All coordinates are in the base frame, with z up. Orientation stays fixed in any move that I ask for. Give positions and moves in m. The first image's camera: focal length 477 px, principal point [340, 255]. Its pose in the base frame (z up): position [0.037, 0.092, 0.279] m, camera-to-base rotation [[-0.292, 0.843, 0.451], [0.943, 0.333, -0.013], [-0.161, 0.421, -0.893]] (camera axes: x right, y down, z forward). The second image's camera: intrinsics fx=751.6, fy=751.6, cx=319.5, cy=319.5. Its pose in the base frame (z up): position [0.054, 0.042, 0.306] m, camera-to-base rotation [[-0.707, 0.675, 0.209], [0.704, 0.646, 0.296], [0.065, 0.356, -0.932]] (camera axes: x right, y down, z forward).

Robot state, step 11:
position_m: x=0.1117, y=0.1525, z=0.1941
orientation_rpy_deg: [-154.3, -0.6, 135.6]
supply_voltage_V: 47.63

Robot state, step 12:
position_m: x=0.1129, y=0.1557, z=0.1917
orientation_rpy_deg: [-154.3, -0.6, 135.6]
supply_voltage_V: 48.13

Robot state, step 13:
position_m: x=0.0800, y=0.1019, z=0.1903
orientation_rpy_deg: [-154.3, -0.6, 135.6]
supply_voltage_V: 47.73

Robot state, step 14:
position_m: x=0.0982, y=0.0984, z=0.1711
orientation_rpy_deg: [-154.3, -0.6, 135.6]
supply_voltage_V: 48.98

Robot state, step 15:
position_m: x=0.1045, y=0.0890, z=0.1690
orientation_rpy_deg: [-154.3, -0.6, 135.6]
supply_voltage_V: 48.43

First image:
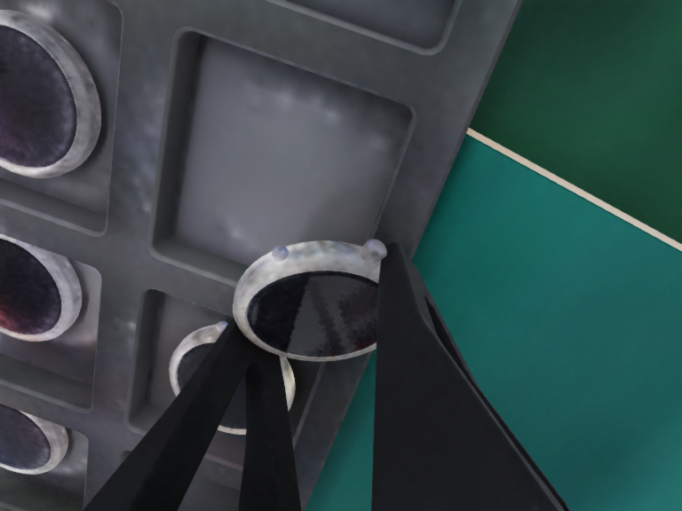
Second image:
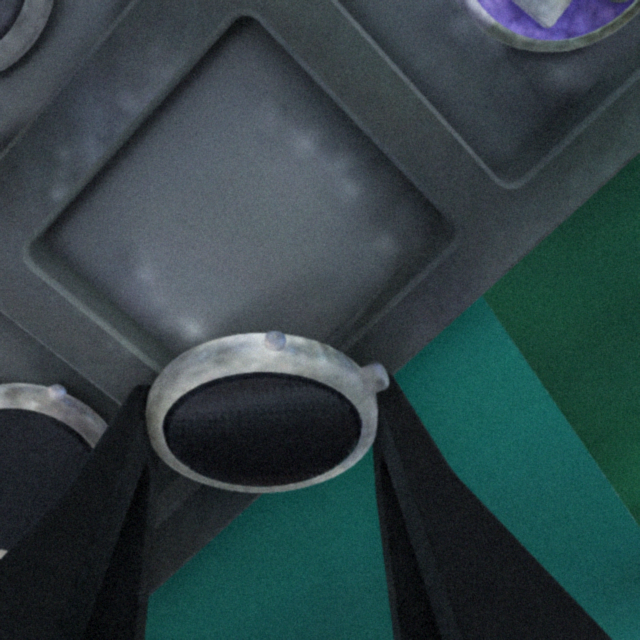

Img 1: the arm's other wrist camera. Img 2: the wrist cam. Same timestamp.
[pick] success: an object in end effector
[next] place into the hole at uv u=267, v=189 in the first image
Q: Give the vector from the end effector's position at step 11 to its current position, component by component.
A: x=-0.0072, y=-0.0635, z=-0.0251
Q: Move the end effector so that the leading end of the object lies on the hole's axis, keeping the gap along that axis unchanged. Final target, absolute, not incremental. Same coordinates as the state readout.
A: x=0.0855, y=0.0657, z=0.1690
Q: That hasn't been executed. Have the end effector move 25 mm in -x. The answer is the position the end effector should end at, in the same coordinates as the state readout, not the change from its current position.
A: x=0.0795, y=0.0890, z=0.1690
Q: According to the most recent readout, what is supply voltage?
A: 48.43 V
